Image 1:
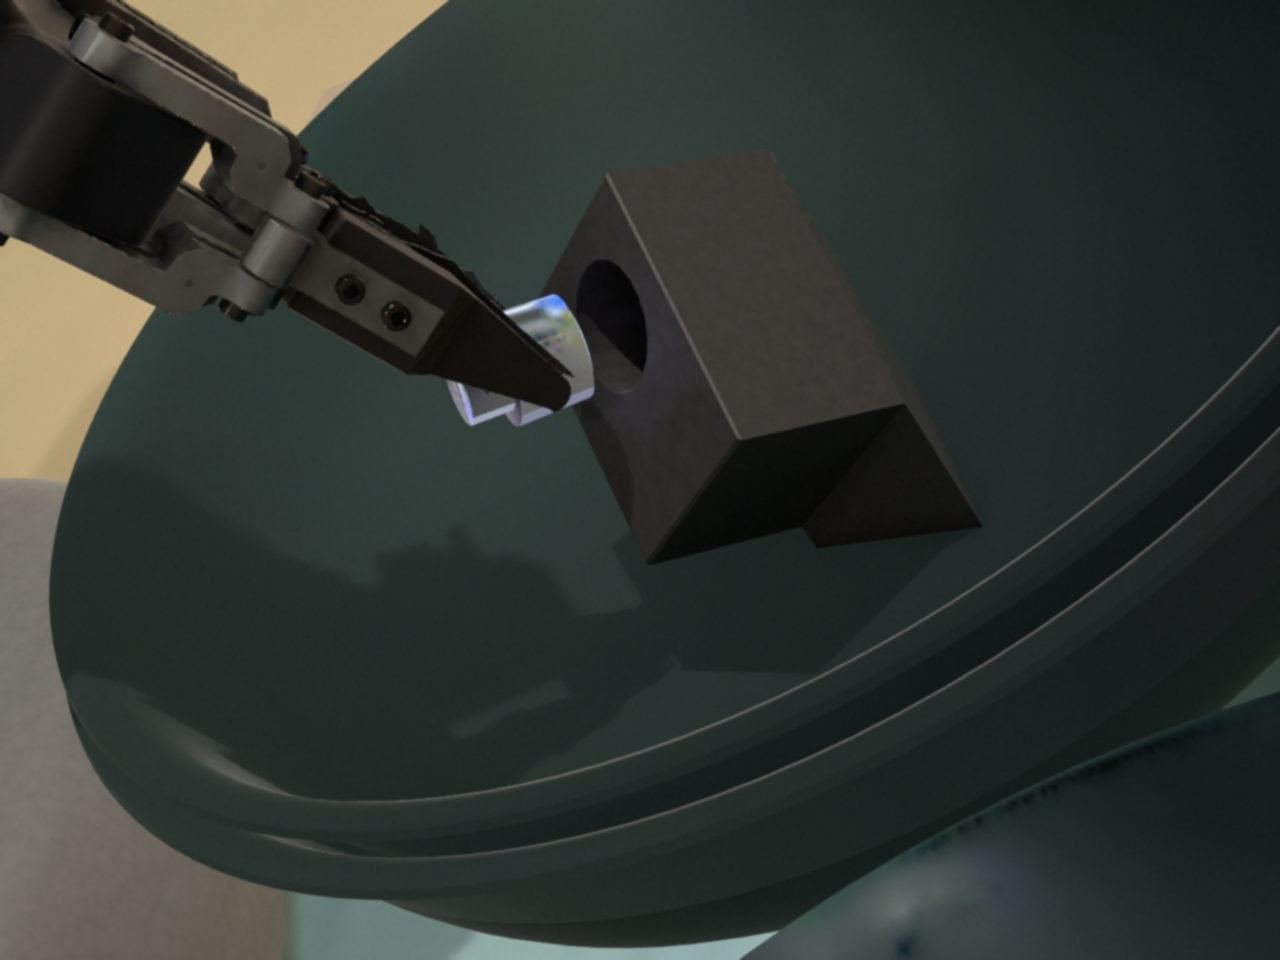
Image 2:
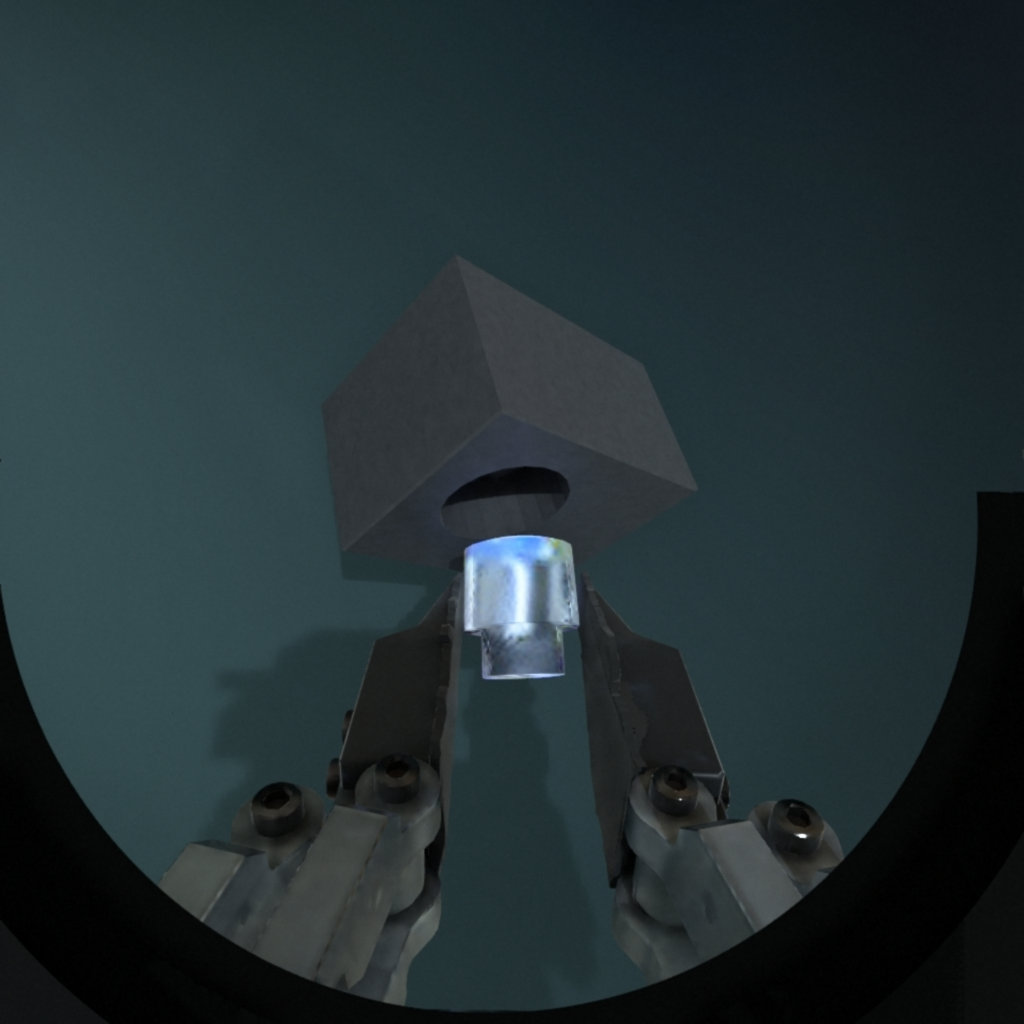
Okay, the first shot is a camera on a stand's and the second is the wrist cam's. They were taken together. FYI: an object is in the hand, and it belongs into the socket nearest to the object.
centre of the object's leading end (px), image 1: (576, 344)
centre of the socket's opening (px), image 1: (610, 326)
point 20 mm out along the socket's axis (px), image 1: (525, 343)
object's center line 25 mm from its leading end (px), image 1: (461, 386)
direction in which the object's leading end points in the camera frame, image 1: [0.90, -0.35, 0.25]
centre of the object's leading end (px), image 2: (517, 545)
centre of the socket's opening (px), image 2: (505, 505)
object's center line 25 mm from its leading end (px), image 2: (523, 670)
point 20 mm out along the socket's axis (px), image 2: (529, 592)
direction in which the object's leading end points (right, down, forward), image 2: [-0.05, -0.96, 0.28]
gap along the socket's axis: 0.9 cm
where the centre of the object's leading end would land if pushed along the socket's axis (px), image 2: (507, 510)
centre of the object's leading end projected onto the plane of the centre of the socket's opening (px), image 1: (612, 337)

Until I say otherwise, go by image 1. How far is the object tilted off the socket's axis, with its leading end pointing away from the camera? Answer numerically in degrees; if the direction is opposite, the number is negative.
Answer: -15

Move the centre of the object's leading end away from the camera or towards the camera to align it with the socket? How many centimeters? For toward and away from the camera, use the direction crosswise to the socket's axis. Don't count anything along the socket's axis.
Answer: 0.0 cm

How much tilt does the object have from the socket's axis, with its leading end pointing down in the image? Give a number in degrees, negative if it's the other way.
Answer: -9

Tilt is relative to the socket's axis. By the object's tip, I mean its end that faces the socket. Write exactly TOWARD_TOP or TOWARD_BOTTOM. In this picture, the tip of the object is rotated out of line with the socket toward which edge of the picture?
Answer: TOWARD_TOP

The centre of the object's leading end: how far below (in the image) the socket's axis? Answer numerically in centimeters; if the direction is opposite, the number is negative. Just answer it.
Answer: 0.2

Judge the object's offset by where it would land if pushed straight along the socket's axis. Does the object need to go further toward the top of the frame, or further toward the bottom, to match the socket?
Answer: Further toward the top
